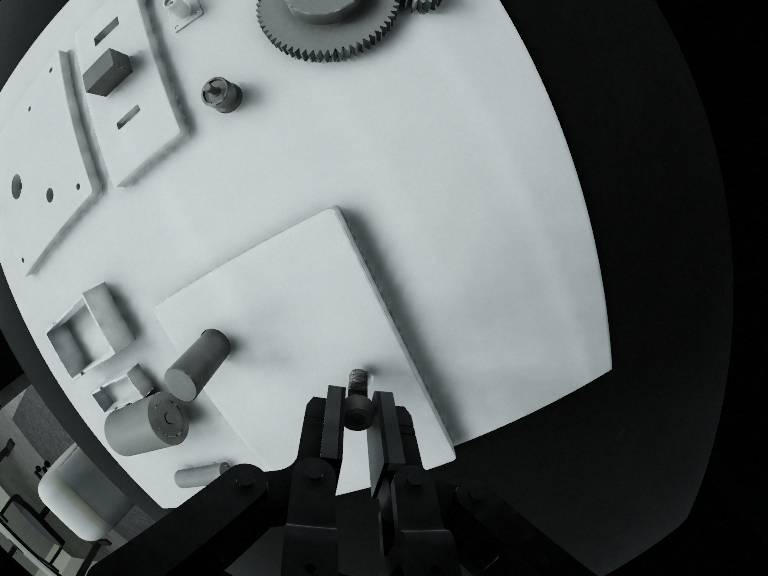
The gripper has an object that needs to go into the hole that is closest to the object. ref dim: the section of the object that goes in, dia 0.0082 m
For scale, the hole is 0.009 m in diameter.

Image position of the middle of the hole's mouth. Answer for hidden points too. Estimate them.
[363, 378]
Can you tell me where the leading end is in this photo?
[358, 375]
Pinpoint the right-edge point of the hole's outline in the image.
[373, 379]
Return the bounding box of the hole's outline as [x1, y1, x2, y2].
[353, 370, 373, 386]
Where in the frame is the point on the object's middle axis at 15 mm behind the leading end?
[357, 397]
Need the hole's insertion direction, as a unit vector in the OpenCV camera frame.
[-0.03, -0.30, 0.95]
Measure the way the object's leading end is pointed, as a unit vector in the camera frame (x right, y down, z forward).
[-0.05, -0.38, 0.92]
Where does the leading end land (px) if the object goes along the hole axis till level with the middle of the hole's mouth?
[358, 369]
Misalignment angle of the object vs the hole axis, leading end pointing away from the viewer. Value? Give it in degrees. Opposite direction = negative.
-5
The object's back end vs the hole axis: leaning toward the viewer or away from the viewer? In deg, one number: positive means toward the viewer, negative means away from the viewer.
-5
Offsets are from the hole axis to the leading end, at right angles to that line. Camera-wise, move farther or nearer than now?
Farther
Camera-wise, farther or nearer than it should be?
Nearer
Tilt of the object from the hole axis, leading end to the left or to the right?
left
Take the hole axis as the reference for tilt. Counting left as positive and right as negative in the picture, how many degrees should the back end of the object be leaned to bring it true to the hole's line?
2°
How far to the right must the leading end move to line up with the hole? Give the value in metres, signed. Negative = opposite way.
+0.0024
